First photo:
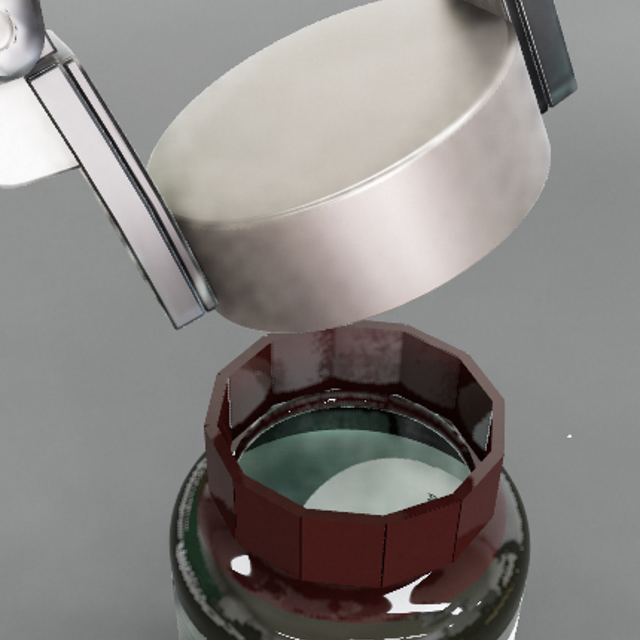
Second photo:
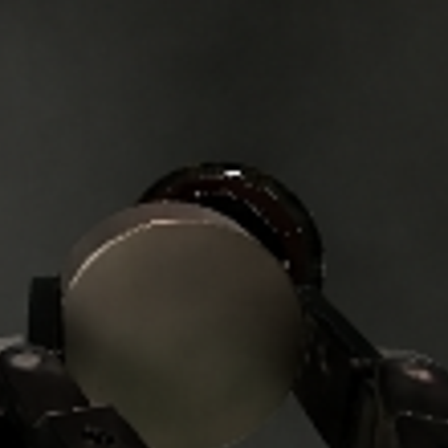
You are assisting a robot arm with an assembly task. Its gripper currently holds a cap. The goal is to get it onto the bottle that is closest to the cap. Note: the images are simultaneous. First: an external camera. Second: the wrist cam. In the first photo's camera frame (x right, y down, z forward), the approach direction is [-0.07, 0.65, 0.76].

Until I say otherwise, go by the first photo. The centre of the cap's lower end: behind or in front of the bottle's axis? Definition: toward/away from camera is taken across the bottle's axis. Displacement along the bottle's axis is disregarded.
Behind
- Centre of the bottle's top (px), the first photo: (357, 412)
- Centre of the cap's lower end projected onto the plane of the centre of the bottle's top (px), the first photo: (362, 368)
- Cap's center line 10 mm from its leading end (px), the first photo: (344, 150)
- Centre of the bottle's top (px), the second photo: (204, 266)
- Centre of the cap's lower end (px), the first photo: (371, 210)
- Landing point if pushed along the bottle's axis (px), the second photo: (183, 298)
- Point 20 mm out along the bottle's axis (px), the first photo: (362, 311)

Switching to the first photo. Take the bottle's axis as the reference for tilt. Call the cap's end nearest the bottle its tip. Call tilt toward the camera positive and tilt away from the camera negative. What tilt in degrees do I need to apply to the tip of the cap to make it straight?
-3°

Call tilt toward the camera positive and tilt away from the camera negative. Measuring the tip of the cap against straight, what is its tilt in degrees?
+3°
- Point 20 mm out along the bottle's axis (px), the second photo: (194, 271)

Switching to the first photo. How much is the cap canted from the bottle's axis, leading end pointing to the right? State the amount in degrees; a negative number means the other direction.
25

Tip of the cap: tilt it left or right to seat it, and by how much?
Left by 25°
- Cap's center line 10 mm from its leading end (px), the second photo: (172, 328)
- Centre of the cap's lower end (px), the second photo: (164, 311)

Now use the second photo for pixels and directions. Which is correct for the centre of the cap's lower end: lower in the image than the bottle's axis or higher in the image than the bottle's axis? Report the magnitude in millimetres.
9.0 mm lower

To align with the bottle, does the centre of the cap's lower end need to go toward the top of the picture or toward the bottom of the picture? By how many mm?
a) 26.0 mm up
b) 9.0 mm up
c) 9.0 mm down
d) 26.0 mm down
b
